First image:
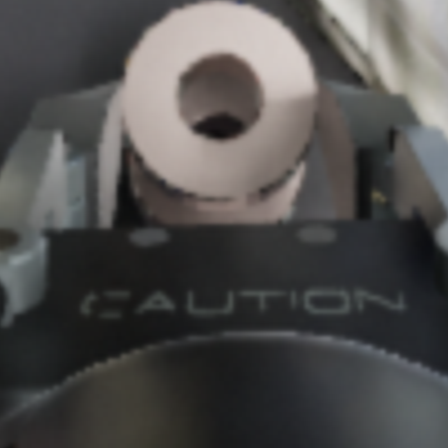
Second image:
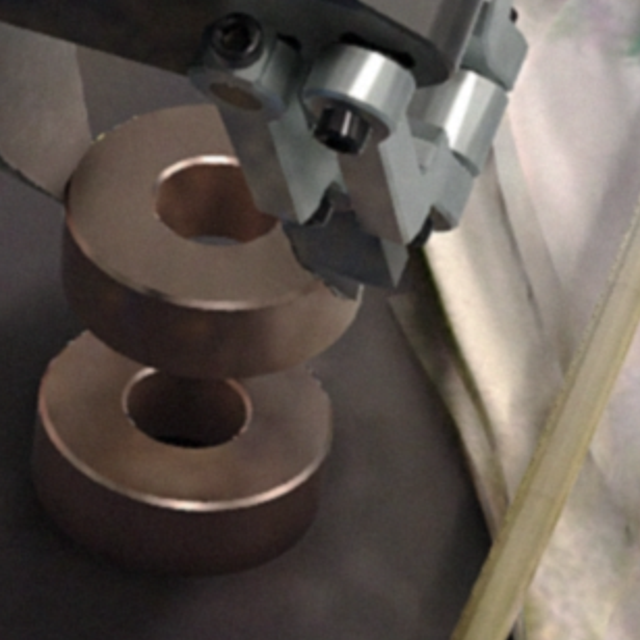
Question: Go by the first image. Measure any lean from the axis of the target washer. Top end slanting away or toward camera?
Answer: toward
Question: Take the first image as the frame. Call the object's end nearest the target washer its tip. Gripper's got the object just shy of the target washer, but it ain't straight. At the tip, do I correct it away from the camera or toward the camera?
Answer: Toward
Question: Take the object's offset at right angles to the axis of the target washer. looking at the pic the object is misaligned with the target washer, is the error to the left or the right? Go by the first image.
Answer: to the left
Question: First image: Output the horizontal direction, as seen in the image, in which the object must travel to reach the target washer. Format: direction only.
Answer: right
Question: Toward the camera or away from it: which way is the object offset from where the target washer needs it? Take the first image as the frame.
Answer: Away
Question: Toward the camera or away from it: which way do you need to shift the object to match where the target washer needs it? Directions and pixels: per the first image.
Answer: Toward
